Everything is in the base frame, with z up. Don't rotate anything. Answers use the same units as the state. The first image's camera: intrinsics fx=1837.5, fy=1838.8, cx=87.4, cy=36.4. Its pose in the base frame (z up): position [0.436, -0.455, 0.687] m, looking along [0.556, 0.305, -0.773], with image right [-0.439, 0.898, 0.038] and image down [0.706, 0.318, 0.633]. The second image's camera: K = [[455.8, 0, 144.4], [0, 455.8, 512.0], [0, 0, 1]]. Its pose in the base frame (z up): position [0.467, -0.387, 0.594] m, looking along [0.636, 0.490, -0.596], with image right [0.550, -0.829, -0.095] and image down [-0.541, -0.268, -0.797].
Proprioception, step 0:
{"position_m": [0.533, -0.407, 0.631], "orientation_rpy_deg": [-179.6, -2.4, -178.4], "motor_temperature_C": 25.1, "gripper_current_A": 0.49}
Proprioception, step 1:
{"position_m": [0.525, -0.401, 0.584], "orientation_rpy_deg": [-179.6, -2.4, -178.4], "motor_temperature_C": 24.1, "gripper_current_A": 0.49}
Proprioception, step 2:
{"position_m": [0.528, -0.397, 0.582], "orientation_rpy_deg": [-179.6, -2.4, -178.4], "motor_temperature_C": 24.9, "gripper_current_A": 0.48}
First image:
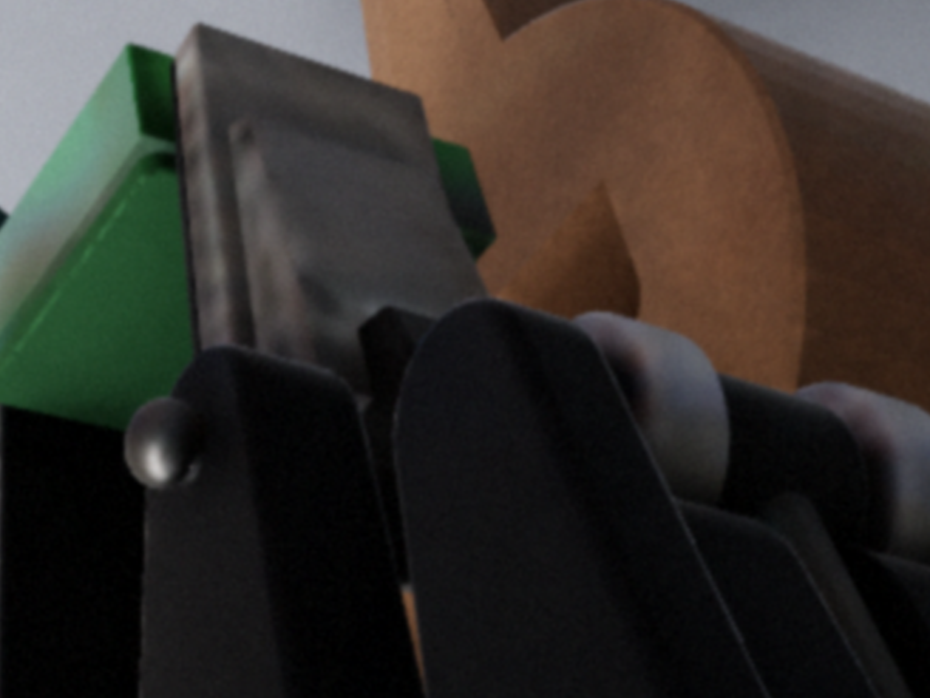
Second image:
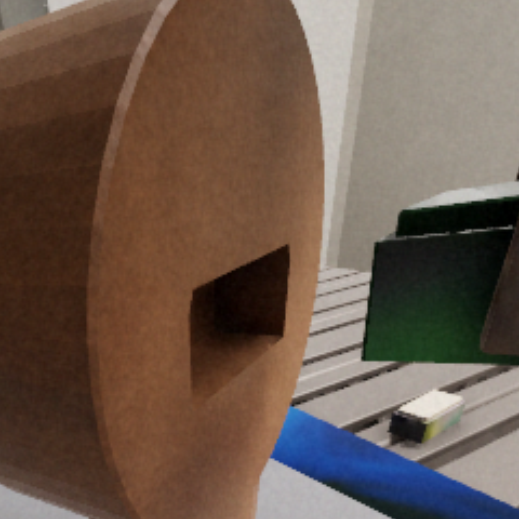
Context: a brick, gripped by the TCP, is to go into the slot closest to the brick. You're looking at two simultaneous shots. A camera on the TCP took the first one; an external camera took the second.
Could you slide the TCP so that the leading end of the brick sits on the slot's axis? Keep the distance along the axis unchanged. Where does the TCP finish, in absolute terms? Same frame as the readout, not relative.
[0.536, -0.397, 0.573]
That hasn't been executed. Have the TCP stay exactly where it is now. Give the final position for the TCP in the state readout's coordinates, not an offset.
[0.528, -0.397, 0.582]
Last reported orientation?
[-179.6, -2.4, -178.4]
